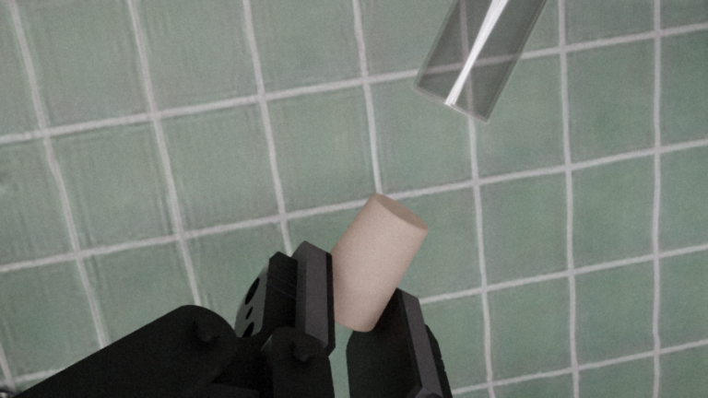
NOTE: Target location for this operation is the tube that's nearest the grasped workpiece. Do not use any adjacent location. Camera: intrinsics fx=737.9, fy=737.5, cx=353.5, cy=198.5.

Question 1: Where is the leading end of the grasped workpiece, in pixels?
[401, 210]

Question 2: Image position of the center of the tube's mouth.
[448, 106]

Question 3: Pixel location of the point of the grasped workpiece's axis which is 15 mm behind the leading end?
[366, 263]

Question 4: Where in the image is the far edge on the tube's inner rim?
[449, 105]

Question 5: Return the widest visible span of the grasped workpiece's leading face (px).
68 px

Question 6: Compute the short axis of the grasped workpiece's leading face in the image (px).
13 px

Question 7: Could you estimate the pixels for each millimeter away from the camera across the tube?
0.2

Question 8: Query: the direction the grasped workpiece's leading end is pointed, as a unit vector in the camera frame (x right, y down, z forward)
[0.52, -0.83, -0.21]

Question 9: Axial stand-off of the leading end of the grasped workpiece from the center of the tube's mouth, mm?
26 mm

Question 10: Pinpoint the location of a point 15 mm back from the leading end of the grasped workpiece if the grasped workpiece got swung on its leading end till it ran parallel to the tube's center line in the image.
[373, 267]

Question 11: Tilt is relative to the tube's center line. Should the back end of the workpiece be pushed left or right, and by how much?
Right, 7°

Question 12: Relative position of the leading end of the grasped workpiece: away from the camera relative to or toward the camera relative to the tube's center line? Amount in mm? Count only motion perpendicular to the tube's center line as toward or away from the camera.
Hard to tell from this view: somewhere between 15 mm toward and 9 mm away. I'd look again from closer, or from another side.
